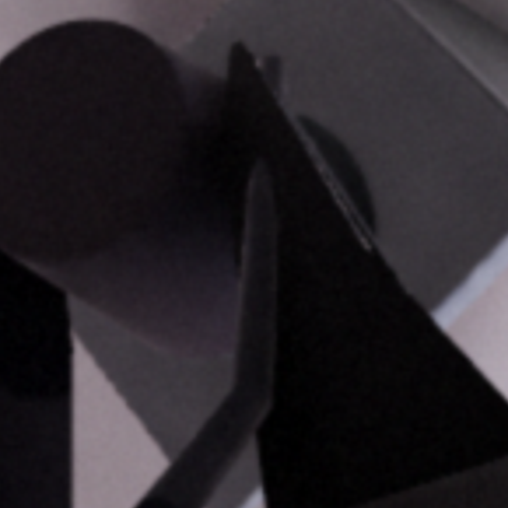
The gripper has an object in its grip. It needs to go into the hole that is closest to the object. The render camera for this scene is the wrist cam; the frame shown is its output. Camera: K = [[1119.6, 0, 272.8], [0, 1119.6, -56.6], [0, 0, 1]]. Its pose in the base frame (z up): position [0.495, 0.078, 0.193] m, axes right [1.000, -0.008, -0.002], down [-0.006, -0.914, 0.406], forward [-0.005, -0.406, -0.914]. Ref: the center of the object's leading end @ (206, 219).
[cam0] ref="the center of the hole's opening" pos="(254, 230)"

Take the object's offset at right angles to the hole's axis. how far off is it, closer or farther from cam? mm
closer, 4 mm

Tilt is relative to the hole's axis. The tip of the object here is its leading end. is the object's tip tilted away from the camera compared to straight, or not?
yes

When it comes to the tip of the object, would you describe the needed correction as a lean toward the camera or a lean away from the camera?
Toward

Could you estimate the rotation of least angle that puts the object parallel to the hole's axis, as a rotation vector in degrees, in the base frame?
[12, 1, 4]

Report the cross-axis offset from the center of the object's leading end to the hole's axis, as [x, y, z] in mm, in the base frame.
[-4.0, -2.2, 0.0]

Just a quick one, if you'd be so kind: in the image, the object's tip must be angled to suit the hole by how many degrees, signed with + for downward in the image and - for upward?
-12°

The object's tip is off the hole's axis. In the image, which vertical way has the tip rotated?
Down
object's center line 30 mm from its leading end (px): (90, 149)
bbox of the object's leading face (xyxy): [87, 93, 333, 357]
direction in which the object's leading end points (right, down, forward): [0.29, 0.42, 0.86]
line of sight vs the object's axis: 24°
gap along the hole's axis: 28 mm
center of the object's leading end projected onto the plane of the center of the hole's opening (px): (283, 216)
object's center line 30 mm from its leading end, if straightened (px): (79, 222)
